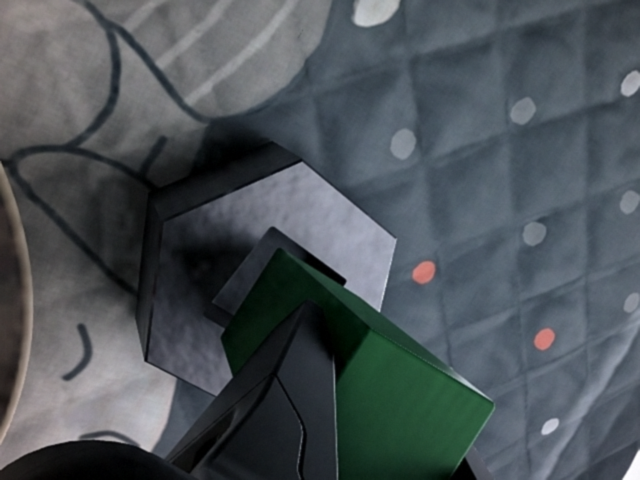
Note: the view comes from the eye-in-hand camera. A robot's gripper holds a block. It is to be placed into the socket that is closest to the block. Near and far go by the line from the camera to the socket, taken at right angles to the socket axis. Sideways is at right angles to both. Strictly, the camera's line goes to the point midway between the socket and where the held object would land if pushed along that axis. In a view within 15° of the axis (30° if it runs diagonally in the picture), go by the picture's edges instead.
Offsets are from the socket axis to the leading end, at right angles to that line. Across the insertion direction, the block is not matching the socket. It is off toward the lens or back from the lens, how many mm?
Back from the lens, 3.8 mm.
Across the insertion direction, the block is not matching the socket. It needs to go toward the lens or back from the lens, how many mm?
Toward the lens, 3.8 mm.
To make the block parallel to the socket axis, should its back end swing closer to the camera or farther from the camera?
Farther
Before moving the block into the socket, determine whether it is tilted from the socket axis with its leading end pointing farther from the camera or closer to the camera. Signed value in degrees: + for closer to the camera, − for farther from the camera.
-12
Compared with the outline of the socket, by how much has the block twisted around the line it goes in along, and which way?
Anticlockwise, 4°.
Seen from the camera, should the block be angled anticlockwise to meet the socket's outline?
No
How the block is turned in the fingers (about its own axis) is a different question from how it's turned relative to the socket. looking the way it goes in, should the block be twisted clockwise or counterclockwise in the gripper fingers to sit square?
clockwise
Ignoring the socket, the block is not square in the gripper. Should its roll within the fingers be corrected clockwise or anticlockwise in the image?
Clockwise
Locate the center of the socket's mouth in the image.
(277, 297)
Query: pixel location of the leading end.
(291, 317)
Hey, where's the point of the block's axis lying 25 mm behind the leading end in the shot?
(316, 349)
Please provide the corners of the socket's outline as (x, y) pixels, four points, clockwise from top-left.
(271, 224), (348, 280), (283, 362), (201, 315)
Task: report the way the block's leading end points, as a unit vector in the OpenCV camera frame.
[-0.26, -0.17, 0.95]
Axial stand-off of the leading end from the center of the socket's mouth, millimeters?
6.3 mm
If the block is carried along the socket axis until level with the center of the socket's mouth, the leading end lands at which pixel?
(284, 307)
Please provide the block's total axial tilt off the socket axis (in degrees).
12
